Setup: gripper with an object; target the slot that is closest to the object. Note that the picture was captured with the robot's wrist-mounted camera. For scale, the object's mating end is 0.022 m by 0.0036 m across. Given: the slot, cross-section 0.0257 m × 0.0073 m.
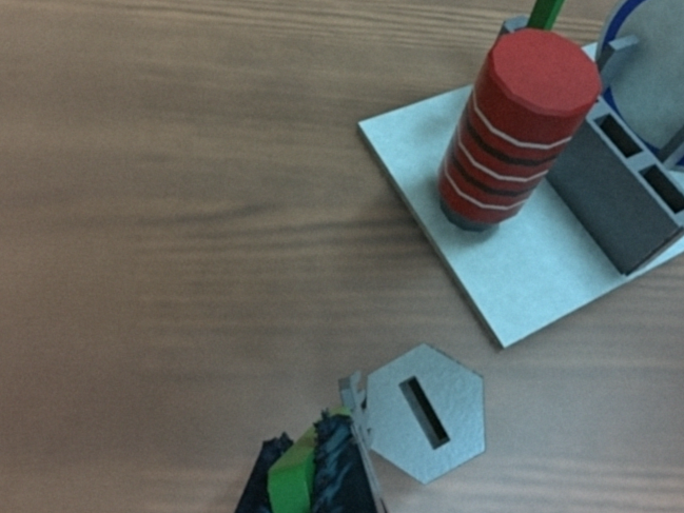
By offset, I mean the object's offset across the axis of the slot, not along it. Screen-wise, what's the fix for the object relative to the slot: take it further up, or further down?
Take it further down on the screen.

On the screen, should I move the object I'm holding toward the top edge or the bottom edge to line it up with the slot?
bottom

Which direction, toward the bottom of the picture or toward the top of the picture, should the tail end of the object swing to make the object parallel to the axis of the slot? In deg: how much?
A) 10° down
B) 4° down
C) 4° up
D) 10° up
C

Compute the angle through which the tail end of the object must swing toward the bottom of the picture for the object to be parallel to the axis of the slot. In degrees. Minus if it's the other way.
-4

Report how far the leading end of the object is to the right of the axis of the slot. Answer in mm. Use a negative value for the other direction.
-18.5

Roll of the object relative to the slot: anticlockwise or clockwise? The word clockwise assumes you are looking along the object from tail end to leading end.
clockwise

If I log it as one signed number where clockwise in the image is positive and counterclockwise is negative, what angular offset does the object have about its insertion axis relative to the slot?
15°

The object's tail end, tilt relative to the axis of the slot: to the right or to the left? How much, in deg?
right, 6°

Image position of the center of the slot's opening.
(423, 412)

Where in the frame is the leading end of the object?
(362, 401)

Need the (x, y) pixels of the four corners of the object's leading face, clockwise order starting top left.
(350, 372), (360, 370), (375, 431), (365, 434)

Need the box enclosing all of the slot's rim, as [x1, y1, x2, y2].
[397, 374, 451, 450]

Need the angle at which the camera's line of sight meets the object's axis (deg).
9°

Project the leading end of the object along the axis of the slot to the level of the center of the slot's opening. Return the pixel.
(373, 398)
